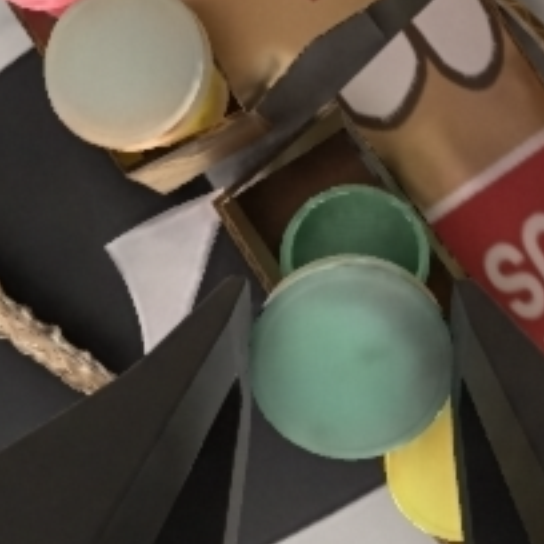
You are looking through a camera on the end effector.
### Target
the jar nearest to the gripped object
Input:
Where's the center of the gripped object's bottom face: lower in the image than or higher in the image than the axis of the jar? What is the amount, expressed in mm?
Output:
lower, 13.5 mm
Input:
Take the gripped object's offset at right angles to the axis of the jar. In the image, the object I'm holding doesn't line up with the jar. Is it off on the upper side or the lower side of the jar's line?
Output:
lower
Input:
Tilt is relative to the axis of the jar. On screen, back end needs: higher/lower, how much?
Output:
Higher, 6°
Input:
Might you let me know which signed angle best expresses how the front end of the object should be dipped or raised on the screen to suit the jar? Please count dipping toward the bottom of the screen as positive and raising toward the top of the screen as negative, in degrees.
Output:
+6°
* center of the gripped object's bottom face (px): (351, 349)
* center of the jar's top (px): (354, 259)
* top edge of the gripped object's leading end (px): (351, 253)
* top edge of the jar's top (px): (354, 185)
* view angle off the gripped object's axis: 16°
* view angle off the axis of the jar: 4°
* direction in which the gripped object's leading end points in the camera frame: [0.00, 0.04, 1.00]
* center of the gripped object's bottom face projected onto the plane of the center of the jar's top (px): (352, 338)
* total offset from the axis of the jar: 13.5 mm
